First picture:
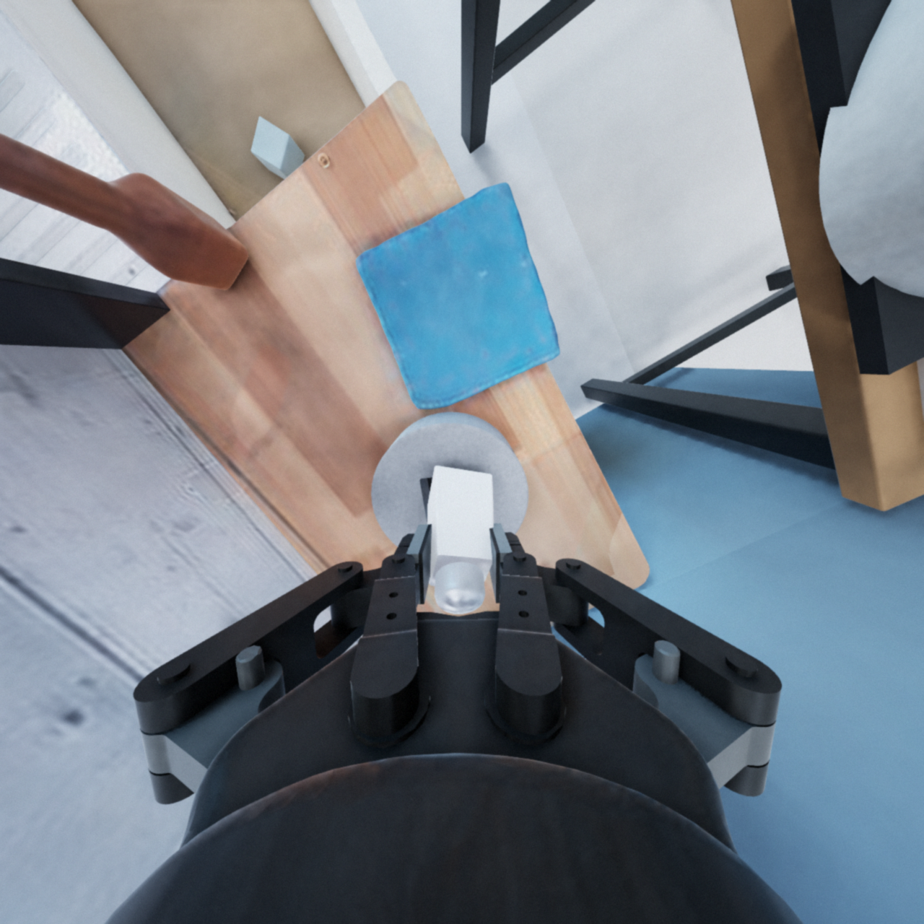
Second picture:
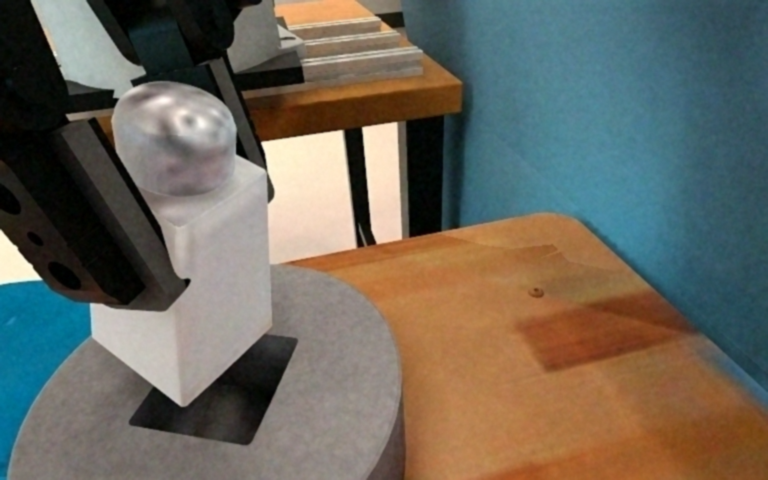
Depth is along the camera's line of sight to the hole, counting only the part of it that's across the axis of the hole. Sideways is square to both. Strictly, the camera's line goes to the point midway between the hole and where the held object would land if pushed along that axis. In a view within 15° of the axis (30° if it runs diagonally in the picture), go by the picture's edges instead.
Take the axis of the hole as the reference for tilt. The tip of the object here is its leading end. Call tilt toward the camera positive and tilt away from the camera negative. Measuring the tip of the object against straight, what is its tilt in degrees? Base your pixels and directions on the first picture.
+18°
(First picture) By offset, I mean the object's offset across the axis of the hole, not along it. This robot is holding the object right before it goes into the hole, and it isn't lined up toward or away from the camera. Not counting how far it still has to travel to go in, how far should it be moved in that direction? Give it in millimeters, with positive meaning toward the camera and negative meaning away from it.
-12.0 mm
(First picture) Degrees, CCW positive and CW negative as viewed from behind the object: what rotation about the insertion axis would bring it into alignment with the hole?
18°
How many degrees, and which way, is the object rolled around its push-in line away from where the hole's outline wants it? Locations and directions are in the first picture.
18° clockwise.
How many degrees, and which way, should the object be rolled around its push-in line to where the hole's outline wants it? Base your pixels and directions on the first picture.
18° counterclockwise.
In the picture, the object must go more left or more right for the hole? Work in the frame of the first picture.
More left
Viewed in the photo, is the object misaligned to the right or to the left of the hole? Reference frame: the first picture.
Right
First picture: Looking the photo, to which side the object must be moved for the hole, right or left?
Left
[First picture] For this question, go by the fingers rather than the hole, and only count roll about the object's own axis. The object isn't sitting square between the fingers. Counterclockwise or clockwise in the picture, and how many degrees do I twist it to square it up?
Counterclockwise, 12°
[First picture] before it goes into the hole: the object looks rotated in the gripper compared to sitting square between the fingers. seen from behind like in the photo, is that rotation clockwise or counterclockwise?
clockwise
